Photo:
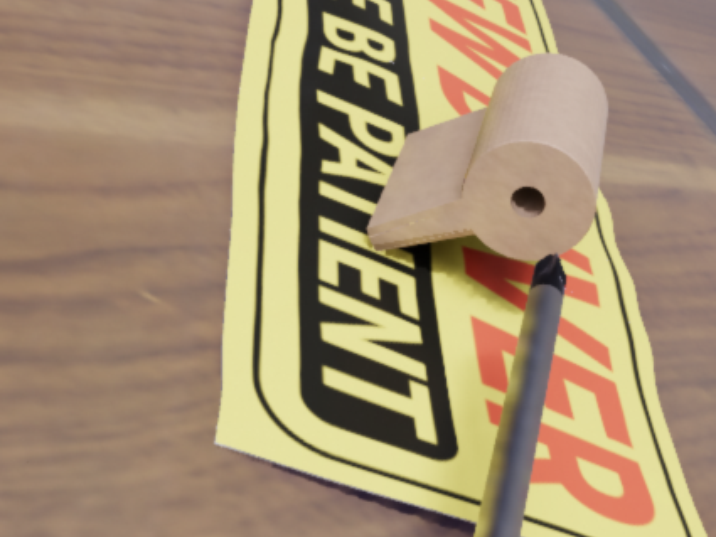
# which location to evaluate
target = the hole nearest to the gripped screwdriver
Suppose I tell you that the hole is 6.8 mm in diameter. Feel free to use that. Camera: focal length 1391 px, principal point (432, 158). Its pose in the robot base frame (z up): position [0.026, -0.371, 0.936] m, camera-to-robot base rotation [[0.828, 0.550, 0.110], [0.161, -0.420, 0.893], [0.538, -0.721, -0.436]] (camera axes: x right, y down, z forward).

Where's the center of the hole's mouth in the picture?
(527, 202)

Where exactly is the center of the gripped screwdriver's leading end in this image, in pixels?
(554, 256)

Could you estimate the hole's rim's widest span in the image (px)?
35 px

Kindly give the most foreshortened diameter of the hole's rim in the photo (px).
31 px

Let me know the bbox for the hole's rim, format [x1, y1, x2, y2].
[510, 186, 545, 217]

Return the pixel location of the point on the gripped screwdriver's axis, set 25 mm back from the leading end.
(537, 335)

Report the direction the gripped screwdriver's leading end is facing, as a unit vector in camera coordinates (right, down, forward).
[0.18, -0.45, 0.87]

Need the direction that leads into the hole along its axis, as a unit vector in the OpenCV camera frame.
[0.16, -0.42, 0.89]

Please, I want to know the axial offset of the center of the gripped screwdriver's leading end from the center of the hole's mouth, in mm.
21.0 mm

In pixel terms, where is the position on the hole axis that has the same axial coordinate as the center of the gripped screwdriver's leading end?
(516, 255)

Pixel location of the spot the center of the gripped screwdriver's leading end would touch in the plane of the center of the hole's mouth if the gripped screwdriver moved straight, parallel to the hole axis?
(563, 203)

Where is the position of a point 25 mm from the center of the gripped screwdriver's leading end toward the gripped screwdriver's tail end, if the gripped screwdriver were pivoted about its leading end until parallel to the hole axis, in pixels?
(541, 331)

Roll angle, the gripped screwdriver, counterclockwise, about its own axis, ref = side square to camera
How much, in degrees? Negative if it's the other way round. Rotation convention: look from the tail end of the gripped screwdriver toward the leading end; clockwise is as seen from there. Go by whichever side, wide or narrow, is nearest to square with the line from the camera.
27

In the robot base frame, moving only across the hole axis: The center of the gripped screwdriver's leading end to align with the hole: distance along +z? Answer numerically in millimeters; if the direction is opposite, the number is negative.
-4.0

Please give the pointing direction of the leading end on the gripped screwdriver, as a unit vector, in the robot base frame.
[0.00, 1.00, 0.04]

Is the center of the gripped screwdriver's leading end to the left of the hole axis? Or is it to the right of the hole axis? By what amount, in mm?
right, 6.7 mm

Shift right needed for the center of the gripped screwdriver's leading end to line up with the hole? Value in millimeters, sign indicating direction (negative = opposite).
-6.7

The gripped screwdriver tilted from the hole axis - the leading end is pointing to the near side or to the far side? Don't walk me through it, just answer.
near side

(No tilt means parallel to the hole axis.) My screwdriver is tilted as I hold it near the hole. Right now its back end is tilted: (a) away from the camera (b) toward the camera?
a

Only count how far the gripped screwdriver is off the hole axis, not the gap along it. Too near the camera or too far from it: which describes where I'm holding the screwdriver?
Too near the camera.

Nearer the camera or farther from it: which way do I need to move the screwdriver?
Farther from it.

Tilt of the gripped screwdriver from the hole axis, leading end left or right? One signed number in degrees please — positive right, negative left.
1

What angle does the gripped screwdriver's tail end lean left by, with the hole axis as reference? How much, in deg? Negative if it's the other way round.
1

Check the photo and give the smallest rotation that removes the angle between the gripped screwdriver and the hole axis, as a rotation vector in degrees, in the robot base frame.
[-2, 0, 0]
